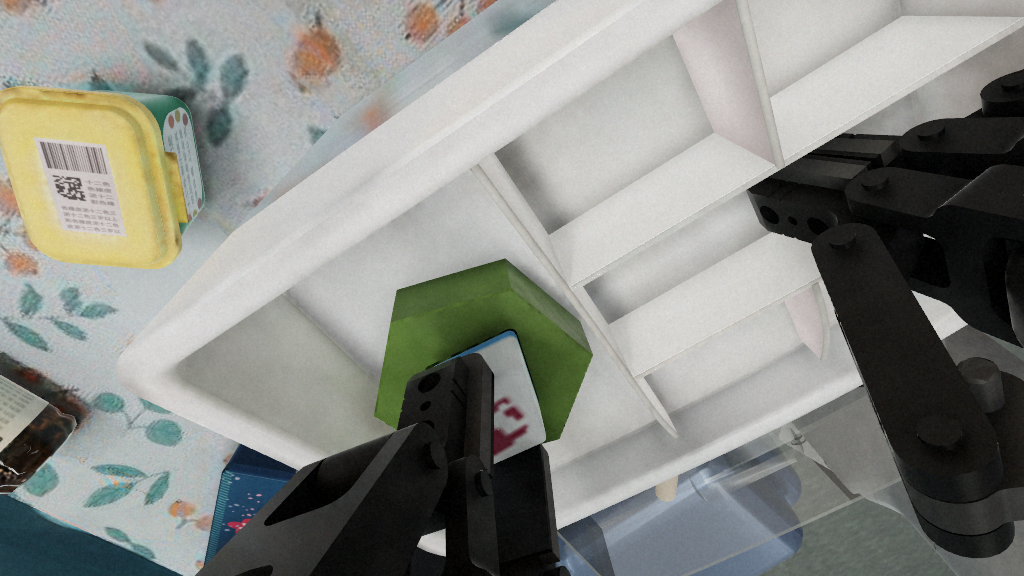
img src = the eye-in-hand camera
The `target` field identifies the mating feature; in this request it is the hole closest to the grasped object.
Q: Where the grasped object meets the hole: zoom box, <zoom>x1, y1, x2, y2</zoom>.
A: <zoom>350, 240, 590, 480</zoom>
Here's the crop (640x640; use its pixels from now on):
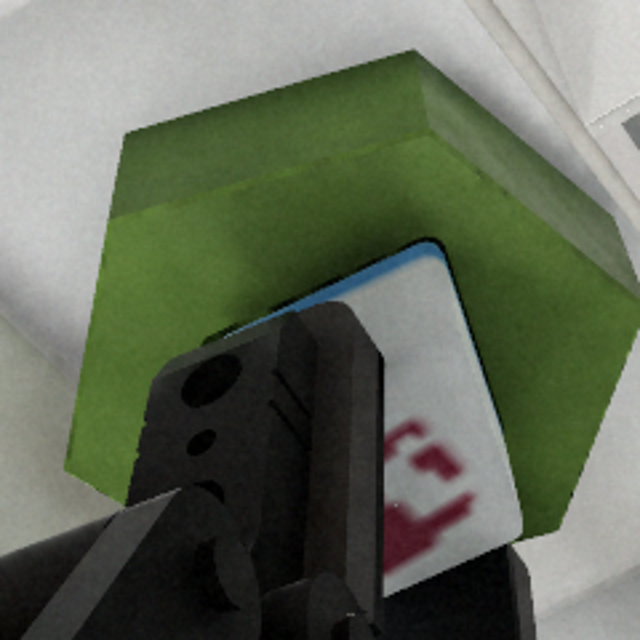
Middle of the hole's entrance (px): (353, 392)
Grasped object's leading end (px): (354, 386)
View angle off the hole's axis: 40°
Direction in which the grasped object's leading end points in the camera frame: [-0.11, -0.48, 0.87]
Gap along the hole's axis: 1 mm
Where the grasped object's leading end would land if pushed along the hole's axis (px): (353, 379)

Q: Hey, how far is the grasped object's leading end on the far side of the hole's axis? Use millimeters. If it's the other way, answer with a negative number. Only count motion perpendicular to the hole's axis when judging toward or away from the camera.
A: -2

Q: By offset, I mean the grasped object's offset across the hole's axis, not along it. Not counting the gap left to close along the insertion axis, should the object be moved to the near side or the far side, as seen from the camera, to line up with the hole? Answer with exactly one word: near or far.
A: far

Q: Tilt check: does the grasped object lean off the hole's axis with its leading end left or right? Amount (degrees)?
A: 1° left
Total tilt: 1°
